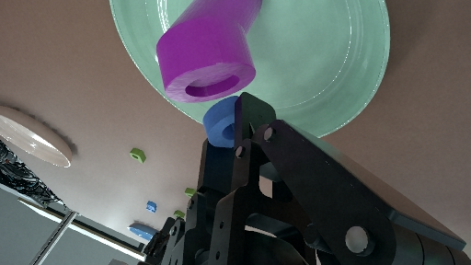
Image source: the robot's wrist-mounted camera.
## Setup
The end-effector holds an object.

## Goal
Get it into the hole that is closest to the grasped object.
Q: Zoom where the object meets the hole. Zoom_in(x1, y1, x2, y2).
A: zoom_in(150, 50, 260, 160)
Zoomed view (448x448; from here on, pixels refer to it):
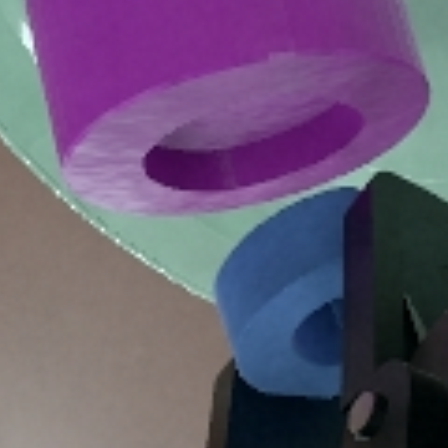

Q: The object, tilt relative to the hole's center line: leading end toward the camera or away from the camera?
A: away

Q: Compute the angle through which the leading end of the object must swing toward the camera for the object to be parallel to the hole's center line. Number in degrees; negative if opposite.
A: +22.6

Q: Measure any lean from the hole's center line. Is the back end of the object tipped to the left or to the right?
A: right

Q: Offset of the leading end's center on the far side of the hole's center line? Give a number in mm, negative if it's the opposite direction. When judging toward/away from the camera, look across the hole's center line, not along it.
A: +1.7

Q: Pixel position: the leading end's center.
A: (317, 267)

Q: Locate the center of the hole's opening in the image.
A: (251, 146)

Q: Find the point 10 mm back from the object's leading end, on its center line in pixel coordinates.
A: (339, 321)

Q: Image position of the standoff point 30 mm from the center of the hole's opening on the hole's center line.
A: (301, 343)

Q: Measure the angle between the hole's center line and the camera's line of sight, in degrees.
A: 68.9 degrees

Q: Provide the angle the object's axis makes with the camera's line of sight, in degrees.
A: 53.5 degrees

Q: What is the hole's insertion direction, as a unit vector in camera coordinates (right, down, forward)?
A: [-0.25, -0.95, 0.18]

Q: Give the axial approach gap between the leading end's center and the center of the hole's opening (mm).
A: 19.5 mm

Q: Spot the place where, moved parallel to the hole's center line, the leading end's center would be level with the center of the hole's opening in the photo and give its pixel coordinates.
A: (284, 142)
